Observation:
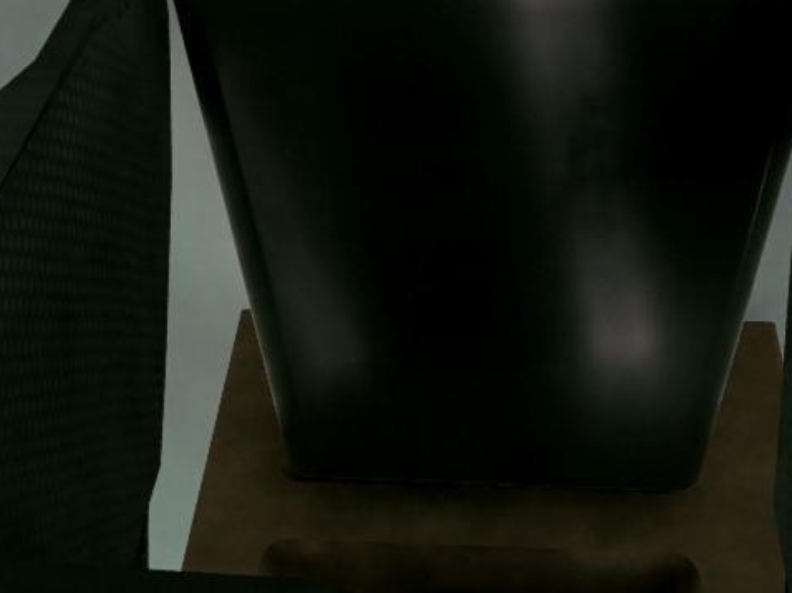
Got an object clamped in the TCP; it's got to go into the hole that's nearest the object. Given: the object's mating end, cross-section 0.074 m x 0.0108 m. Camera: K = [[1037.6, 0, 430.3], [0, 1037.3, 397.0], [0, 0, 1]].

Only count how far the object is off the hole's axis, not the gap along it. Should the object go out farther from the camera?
Yes
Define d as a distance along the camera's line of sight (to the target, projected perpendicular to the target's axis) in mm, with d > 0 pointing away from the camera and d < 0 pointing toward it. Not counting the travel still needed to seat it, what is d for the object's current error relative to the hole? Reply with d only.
-7
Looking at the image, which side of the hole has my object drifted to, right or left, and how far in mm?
Right, 2 mm
